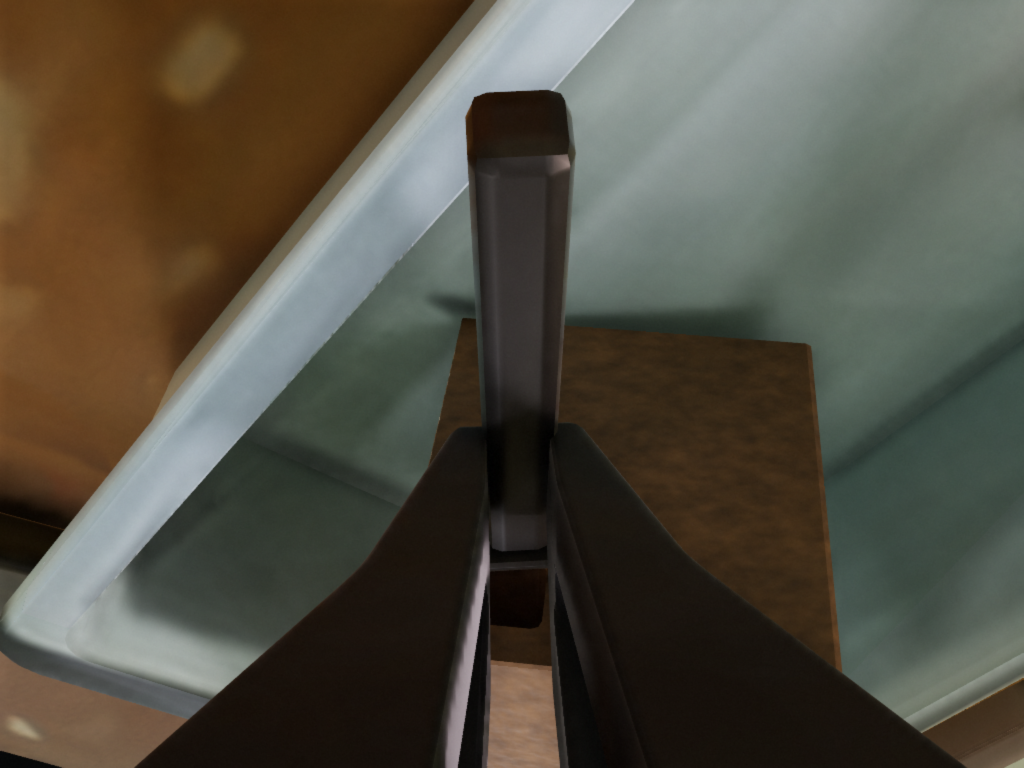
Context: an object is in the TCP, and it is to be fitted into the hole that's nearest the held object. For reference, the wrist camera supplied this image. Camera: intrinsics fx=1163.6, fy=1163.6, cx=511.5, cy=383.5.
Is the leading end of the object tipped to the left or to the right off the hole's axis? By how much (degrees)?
0°
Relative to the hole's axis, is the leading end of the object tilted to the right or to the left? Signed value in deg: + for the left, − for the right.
0
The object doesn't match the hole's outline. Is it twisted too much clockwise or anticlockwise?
anticlockwise
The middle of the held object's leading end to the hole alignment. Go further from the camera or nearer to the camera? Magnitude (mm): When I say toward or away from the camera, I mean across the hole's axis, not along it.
nearer, 3 mm
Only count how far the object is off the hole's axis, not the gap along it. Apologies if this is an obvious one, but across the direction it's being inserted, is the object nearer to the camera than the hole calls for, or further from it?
further
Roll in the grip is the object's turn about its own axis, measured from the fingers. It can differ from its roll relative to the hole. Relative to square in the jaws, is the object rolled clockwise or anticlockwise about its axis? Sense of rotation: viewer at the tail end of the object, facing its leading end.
anticlockwise
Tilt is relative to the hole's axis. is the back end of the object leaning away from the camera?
no
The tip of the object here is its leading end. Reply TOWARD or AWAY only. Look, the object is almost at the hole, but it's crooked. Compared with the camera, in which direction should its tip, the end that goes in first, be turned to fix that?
TOWARD
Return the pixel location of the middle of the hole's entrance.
(491, 589)
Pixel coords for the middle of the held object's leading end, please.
(505, 540)
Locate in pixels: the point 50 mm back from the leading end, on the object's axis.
(500, 290)
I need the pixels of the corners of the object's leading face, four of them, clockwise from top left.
(456, 511), (551, 505), (556, 571), (458, 576)
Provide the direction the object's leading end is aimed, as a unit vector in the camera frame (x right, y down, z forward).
[0.00, 0.50, 0.86]
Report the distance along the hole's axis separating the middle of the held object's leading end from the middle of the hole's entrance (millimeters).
5 mm
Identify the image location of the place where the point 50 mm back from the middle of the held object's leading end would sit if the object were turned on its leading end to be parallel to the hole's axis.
(500, 170)
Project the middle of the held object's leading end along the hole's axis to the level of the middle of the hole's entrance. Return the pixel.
(505, 565)
